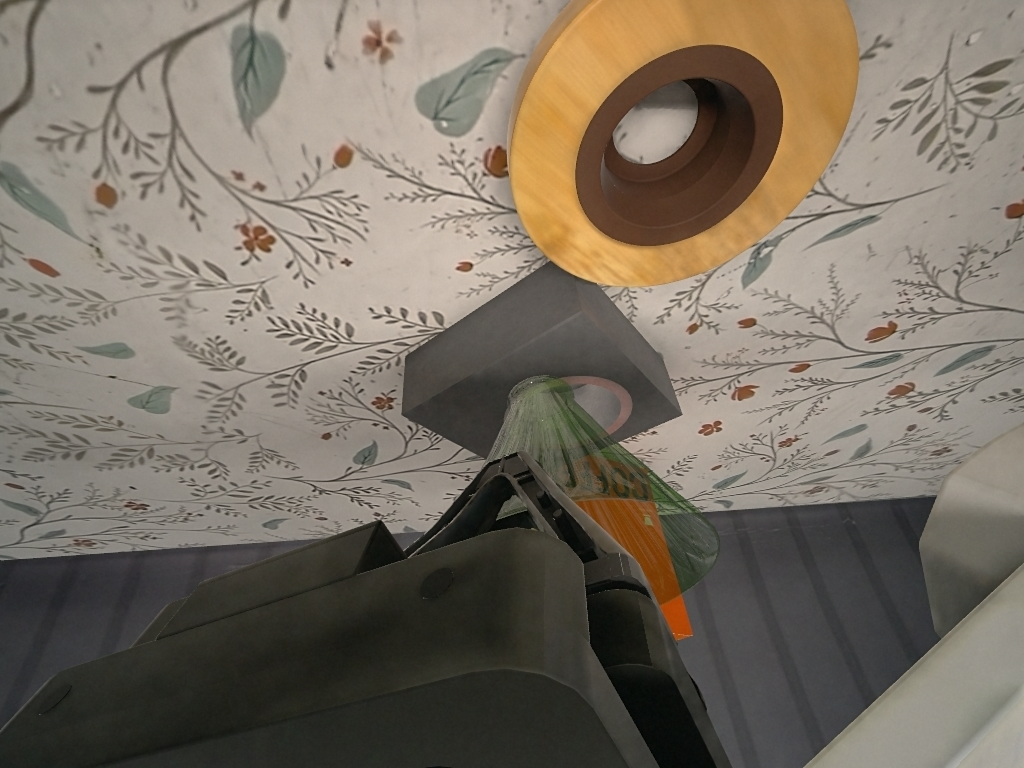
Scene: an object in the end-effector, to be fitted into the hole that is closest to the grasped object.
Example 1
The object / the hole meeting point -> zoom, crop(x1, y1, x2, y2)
crop(370, 240, 640, 510)
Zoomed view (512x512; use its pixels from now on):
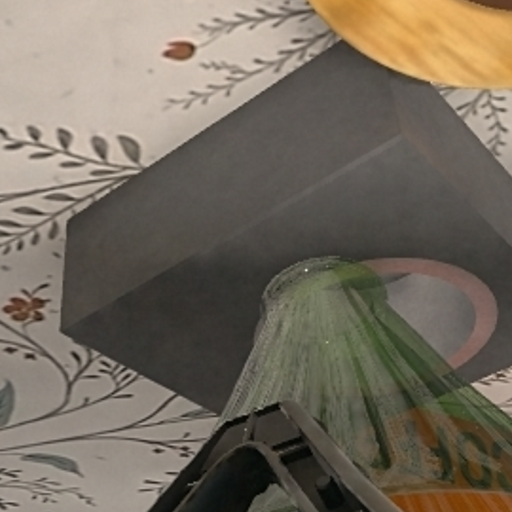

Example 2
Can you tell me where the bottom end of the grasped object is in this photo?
(323,301)

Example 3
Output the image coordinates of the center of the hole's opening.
(375,334)

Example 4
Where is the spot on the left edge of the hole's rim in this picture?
(275,349)

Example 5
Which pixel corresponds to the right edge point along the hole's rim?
(476,318)

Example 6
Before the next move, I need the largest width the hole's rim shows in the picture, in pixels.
203 px

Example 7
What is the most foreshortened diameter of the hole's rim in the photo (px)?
110 px

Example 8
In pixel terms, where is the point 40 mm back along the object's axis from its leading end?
(348,442)

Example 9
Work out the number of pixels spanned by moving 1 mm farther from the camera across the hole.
2.1

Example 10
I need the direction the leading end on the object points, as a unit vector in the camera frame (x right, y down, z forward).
[-0.08, -0.70, 0.71]

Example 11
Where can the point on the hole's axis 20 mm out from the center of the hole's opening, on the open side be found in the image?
(387,402)

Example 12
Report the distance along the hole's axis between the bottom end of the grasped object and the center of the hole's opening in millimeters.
3.3 mm

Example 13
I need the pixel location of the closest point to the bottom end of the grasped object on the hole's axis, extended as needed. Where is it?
(377,344)

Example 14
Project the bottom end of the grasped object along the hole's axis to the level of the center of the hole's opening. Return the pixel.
(321,289)

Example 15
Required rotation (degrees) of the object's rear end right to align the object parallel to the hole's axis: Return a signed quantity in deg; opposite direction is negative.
-1.5

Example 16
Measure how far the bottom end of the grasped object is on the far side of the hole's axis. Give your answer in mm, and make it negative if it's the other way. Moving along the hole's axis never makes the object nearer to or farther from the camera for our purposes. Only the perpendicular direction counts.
-22.6

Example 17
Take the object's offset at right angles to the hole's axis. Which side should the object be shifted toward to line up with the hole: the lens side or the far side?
the far side

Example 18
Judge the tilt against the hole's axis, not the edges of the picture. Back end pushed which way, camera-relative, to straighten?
Away from the camera.

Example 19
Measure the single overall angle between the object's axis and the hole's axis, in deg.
7.7°
